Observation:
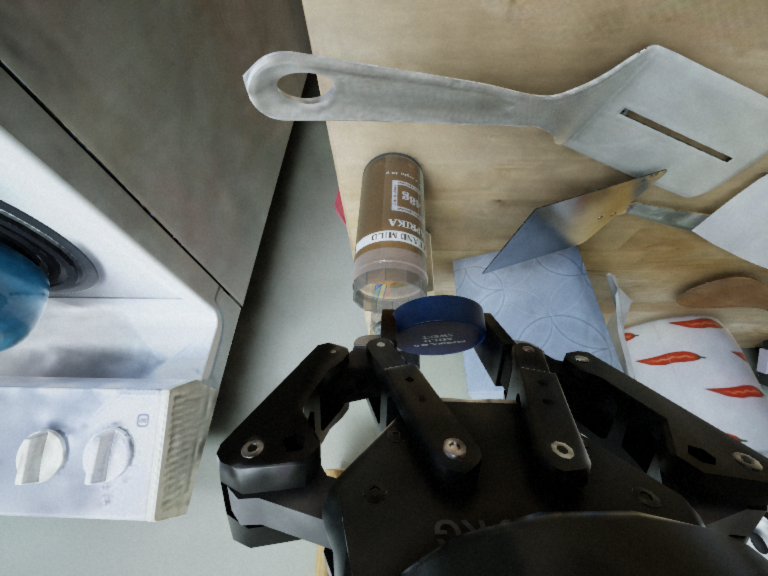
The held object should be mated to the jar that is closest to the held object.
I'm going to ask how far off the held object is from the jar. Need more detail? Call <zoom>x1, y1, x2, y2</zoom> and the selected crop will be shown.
<zoom>280, 150, 600, 470</zoom>
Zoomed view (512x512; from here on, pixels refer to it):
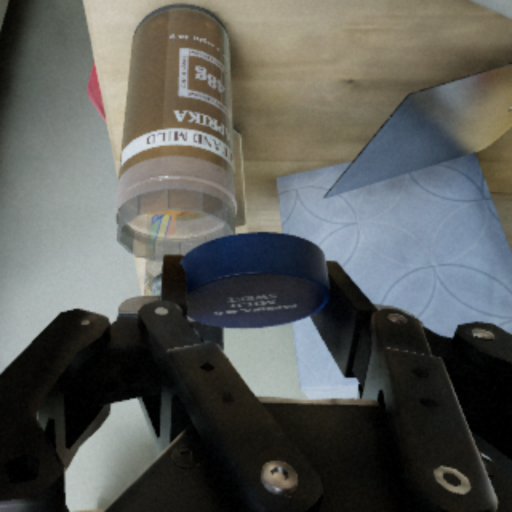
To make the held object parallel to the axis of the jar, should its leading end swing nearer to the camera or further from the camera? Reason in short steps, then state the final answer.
Leading end at (250, 267)
10 mm back along its center line: (253, 295)
If it were straight, that would be at (252, 295)
The difference has a component of 0.3 px nearer to the camera
At about 1.13 px/mm, that's 0.3 / 1.13 = 0.3 mm
Its back end leans asin(0.3 / 10) = 2° that way, so its leading end points further from the camera
Answer: Nearer
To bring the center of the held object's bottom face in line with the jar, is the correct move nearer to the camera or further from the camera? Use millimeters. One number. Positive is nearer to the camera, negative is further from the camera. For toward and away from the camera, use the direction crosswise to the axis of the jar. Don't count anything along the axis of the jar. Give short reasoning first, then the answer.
Leading end at (250, 267), jar at (175, 238)
Gap along the axis ≈ 12.6 mm
Pushed straight on, it lands at (247, 234)
Its miss has a component of 2.7 px nearer to the camera
Scale that way ≈ 1.32 px/mm
Offset = 2.7 / 1.32 = 2.0 mm
Answer: -2.0
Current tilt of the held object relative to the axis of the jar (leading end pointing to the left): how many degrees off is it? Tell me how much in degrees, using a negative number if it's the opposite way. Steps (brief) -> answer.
Leading end at (250, 267)
10 mm back along its center line: (253, 295)
If it were straight, that would be at (252, 295)
The difference has a component of 0.8 px to the right
At about 3.12 px/mm, that's 0.8 / 3.12 = 0.3 mm
Its back end leans asin(0.3 / 10) = 2° that way, so its leading end points to the left
Answer: +2
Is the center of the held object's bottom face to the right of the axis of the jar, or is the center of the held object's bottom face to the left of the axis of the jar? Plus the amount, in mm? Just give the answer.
Right, 25.6 mm
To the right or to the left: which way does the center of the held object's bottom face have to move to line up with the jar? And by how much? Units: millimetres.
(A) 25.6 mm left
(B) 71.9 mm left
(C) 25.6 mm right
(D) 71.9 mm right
A
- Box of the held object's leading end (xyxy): [177, 231, 325, 295]
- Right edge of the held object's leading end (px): (324, 264)
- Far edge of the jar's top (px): (179, 263)
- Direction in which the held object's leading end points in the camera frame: [0.00, -0.85, 0.52]
